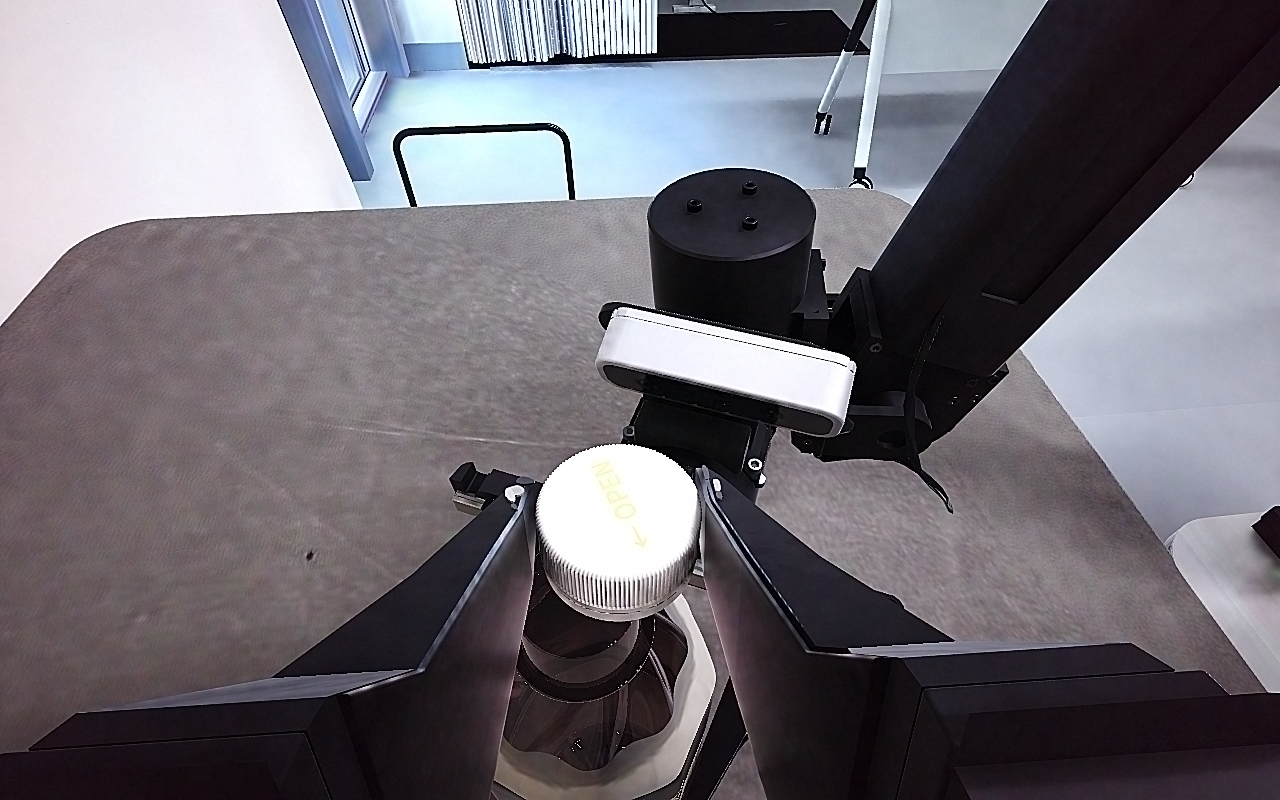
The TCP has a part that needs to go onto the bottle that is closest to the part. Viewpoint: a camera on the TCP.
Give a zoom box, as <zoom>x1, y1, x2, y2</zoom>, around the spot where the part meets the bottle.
<zoom>430, 360, 740, 670</zoom>
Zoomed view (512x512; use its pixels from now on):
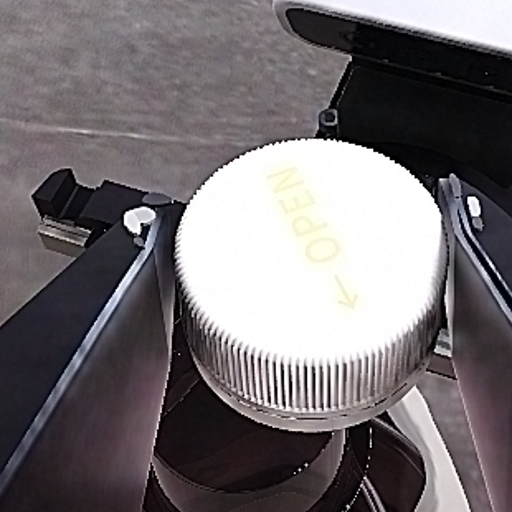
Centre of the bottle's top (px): (241, 386)
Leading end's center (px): (313, 313)
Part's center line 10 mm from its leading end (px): (312, 264)
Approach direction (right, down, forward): [-0.01, 0.67, 0.74]
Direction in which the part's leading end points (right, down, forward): [-0.01, 0.71, 0.70]
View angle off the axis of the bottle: 25.6°
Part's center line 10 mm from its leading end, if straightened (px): (311, 268)
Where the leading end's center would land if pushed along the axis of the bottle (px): (313, 334)
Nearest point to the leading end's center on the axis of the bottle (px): (238, 366)
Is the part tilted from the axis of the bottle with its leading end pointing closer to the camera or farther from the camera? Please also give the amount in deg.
3.1° closer
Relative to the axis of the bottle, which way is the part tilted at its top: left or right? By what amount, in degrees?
0.6° right
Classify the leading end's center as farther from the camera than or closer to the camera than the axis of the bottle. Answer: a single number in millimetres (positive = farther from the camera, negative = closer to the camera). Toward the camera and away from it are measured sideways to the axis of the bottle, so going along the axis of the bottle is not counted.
5.7
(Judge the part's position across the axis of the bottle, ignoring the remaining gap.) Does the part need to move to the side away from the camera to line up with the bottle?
No
